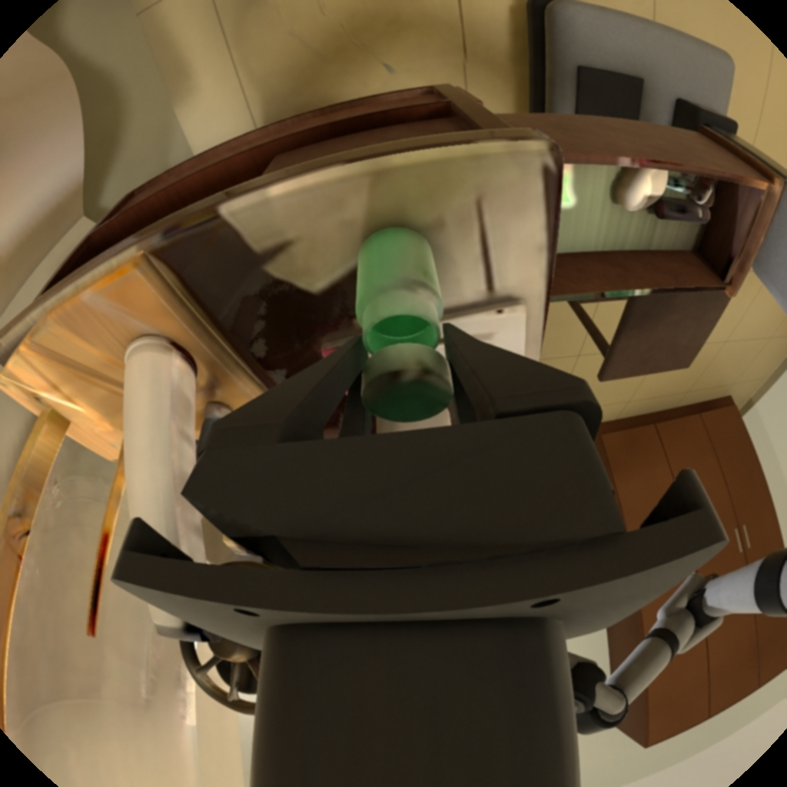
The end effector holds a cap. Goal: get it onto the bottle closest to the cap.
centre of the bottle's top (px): (402, 340)
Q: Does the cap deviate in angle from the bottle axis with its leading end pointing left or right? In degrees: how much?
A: right, 1°
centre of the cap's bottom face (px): (406, 372)
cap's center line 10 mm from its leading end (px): (407, 396)
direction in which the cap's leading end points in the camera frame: [-0.02, -0.80, 0.60]
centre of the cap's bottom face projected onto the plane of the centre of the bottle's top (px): (405, 364)
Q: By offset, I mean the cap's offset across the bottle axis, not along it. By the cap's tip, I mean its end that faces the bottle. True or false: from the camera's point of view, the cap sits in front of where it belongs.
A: False
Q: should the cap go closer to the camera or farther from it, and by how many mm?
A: closer to the camera, 12.5 mm
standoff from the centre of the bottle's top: 3.4 mm
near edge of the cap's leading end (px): (403, 342)
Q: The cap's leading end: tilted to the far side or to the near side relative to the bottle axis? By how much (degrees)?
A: far side, 3°
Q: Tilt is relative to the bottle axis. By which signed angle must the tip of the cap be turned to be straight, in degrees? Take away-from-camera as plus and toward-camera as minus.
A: -3°
